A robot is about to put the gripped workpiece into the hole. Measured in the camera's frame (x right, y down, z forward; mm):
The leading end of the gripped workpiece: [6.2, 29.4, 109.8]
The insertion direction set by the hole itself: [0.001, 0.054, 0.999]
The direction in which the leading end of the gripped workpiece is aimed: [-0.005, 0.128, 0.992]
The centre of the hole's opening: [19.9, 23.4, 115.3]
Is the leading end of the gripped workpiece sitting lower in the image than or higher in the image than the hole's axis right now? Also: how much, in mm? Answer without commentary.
6.3 mm lower
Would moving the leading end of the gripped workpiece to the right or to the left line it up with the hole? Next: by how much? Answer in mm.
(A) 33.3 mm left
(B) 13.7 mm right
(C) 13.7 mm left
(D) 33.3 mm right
B
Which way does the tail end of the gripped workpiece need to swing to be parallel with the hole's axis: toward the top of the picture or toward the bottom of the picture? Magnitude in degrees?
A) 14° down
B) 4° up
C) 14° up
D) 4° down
D
